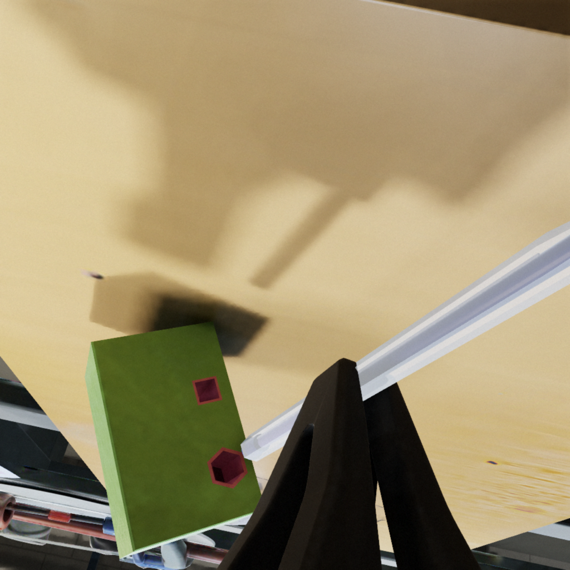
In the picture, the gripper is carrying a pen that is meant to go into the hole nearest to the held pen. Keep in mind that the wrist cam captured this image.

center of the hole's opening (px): x=227, y=467
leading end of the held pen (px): x=251, y=450
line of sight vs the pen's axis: 24°
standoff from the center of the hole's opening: 21.5 mm
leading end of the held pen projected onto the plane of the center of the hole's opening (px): x=233, y=463
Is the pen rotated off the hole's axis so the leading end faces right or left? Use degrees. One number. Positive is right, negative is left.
-4
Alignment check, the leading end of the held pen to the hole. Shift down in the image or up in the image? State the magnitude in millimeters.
down, 1.3 mm
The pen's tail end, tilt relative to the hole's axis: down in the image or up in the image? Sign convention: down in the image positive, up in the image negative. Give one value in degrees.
-1
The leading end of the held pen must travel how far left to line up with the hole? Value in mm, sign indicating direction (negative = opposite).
1.9
